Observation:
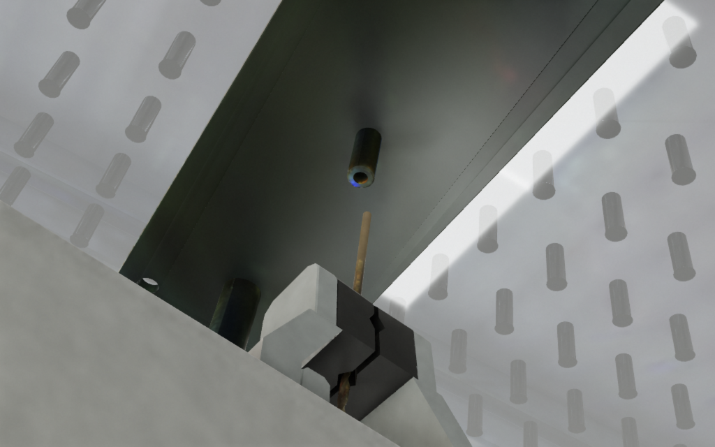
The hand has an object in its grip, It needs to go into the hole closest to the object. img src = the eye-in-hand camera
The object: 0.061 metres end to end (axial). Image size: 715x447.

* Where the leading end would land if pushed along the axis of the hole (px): [372, 186]
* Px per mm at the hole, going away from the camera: 3.2
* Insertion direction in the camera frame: [0.13, -0.66, 0.74]
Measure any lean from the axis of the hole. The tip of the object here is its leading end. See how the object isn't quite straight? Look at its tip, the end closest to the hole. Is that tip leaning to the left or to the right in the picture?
Left
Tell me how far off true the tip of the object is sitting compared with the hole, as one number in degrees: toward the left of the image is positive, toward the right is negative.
1.8°
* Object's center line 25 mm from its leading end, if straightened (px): [353, 289]
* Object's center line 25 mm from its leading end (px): [357, 285]
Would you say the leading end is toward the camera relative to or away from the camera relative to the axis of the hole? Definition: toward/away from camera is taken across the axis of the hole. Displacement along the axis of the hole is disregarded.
Away
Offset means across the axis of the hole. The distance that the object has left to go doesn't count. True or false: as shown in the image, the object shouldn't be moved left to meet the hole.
False
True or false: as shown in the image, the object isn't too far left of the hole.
True
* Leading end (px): [367, 214]
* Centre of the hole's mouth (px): [360, 177]
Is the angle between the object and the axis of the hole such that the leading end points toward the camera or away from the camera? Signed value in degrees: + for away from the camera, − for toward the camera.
+3.4
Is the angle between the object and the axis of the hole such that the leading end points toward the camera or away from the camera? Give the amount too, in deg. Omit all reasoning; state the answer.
3.4° away
